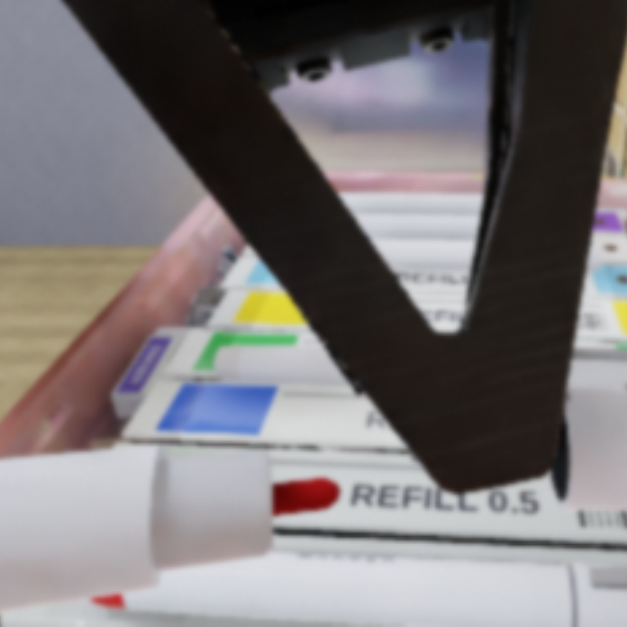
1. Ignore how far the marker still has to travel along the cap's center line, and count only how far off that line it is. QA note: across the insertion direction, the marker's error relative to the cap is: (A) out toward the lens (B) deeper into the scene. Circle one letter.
A

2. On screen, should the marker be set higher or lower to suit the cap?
higher

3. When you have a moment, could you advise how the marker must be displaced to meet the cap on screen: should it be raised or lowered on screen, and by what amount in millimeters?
Raised, 4.8 mm

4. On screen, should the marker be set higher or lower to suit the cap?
higher

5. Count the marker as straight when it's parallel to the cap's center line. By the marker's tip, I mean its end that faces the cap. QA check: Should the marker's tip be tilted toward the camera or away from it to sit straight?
The tip should be tilted 14° toward the camera.

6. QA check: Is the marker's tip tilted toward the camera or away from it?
The tip is tilted 14° away from the camera.

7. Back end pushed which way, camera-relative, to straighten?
Away from the camera.

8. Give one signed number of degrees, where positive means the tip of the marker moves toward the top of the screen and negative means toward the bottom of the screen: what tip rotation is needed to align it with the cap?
-6

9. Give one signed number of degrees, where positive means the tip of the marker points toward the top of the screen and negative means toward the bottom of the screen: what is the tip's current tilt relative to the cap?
6

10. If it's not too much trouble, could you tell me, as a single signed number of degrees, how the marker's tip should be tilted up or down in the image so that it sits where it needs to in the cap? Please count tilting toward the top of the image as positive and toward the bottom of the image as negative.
-6°
